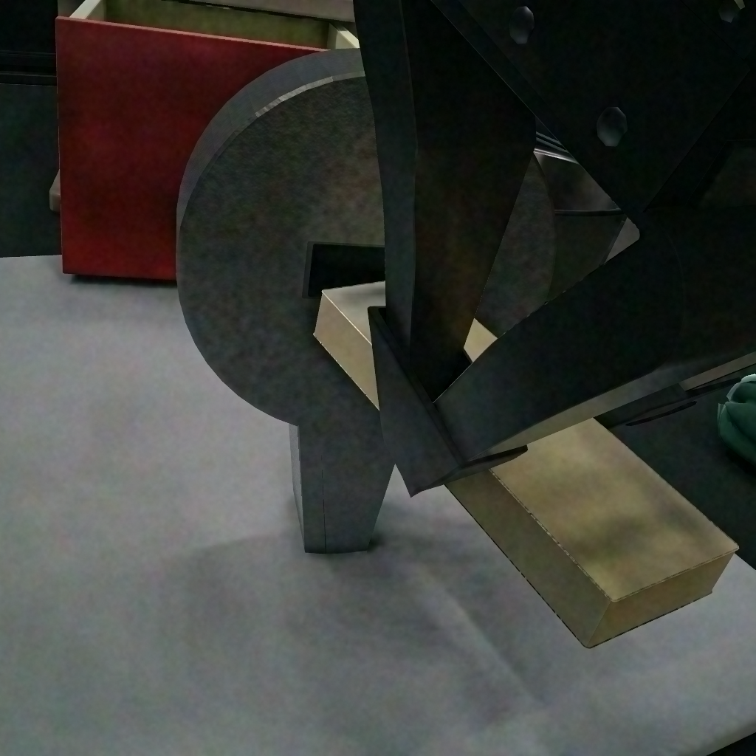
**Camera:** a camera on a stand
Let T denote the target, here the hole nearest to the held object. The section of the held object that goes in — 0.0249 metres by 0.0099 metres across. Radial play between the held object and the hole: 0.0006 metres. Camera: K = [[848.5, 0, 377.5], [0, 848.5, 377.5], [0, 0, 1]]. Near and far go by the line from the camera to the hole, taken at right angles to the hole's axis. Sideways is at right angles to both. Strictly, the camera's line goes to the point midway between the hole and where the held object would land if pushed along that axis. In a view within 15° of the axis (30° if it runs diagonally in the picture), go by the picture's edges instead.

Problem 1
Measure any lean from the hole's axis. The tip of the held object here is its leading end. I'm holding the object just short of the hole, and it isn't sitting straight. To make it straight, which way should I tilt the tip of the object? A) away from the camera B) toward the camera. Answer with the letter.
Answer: A
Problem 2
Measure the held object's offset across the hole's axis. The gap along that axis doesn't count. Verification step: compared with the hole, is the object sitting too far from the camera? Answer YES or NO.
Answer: YES
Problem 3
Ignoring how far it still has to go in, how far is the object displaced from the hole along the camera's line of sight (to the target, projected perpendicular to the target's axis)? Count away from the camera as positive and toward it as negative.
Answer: +2.9 mm
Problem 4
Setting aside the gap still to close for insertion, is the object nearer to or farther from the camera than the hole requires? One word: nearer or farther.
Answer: farther
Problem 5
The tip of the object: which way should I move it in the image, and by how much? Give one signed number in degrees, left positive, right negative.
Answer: -15°
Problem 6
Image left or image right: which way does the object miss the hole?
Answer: Image left
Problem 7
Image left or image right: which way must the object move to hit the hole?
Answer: Image right
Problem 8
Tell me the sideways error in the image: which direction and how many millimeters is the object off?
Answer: Left, 3.6 mm
